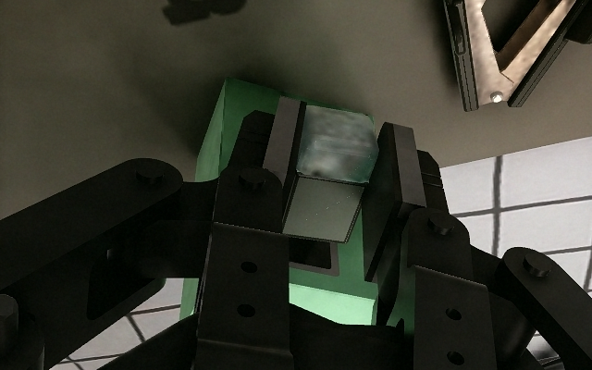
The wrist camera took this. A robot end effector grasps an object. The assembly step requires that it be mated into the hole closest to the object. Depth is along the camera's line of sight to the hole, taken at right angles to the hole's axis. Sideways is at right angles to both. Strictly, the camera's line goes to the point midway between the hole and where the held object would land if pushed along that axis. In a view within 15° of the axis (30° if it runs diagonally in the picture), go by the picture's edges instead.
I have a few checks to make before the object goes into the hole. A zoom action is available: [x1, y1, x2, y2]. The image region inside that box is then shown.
[170, 110, 430, 370]
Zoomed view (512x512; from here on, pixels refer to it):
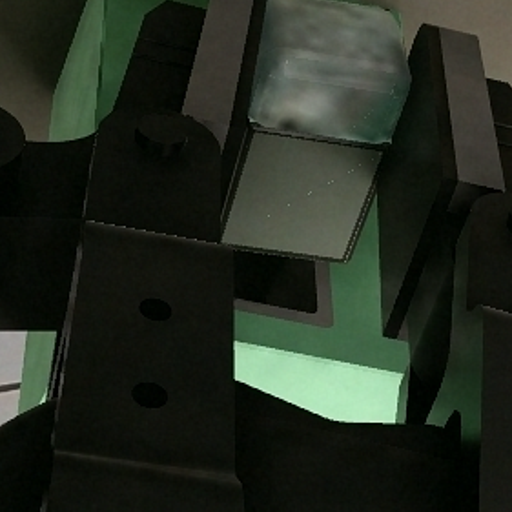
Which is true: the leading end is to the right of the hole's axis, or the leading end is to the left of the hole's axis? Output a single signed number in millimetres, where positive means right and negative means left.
2.1
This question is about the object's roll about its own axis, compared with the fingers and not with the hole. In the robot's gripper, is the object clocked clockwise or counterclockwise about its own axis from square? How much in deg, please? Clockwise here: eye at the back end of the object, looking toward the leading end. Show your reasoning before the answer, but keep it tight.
Across its leading end, its midline runs from [205, 207] to [343, 226]
Square in the fingers, that would run from [206, 200] to [343, 233]
So it's rolled about 9° counterclockwise
=> Counterclockwise, 9°
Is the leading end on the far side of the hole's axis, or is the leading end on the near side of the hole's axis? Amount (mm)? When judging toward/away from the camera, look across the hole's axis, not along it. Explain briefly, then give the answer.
Leading end at [275, 216], hole at [241, 245]
Gap along the axis ≈ 6.0 mm
Pushed straight in, it lands at [260, 243]
Its miss has a component of 10.4 px to the far side
Scale that way ≈ 5.07 px/mm
Offset = 10.4 / 5.07 = 2.1 mm
=> Far side, 2.1 mm
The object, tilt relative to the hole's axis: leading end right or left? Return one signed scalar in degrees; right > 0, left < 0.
9
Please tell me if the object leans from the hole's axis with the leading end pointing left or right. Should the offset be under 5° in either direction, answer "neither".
Right
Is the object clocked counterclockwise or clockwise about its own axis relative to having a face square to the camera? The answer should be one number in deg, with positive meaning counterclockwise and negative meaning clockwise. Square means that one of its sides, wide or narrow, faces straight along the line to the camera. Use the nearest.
16
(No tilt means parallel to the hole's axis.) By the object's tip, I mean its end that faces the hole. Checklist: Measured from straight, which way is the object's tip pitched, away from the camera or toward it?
The tip is pitched 4° toward the camera.
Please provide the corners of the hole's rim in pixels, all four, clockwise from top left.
[168, 177], [310, 209], [318, 315], [165, 283]
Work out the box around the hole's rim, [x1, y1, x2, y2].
[165, 177, 318, 315]
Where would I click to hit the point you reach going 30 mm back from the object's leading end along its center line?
[332, 43]
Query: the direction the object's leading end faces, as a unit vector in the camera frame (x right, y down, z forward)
[-0.23, 0.76, 0.61]
